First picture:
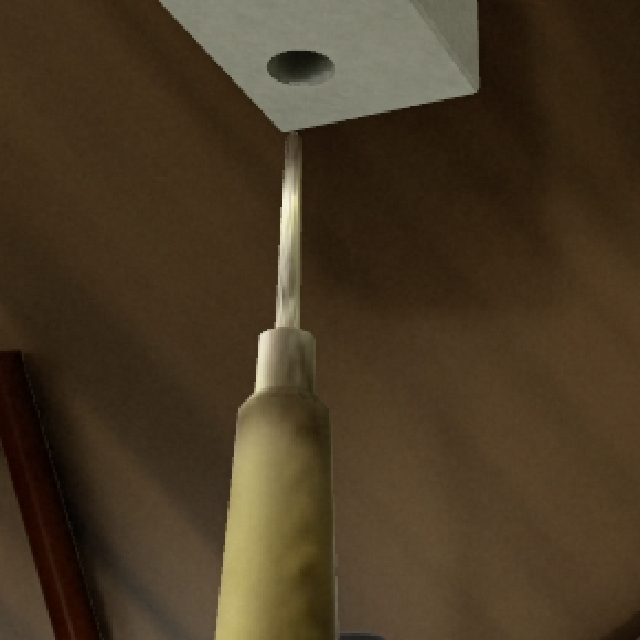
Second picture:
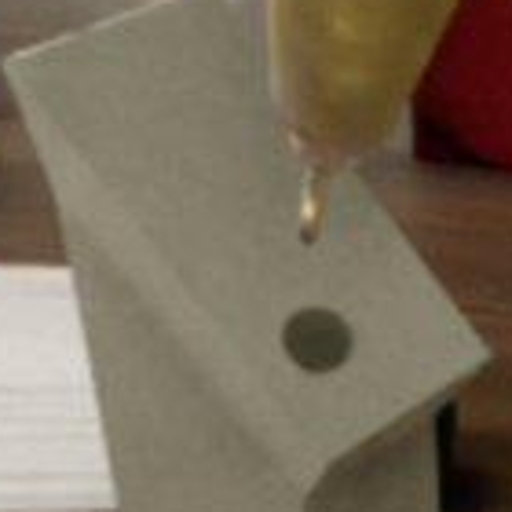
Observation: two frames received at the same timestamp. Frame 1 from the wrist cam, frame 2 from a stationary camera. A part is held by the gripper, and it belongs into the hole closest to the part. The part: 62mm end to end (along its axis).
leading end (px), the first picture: x=294, y=130
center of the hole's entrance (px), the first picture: x=301, y=68
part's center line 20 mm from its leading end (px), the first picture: x=286, y=382
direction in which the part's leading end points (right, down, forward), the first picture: [0.04, -0.90, 0.43]
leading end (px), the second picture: x=307, y=239
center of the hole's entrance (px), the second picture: x=318, y=339
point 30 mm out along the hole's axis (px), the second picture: x=364, y=196
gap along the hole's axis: 8.8 mm
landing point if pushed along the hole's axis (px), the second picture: x=299, y=277
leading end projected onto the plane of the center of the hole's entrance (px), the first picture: x=296, y=31

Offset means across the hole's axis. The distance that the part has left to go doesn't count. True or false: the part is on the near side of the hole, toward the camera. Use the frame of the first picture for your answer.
True

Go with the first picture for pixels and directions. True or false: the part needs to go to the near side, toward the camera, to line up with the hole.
False

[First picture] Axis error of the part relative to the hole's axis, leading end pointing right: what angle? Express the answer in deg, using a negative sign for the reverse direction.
0

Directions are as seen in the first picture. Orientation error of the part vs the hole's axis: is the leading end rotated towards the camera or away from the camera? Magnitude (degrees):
1 degree towards

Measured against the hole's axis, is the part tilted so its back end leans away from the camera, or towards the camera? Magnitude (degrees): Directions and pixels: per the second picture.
1 degree towards
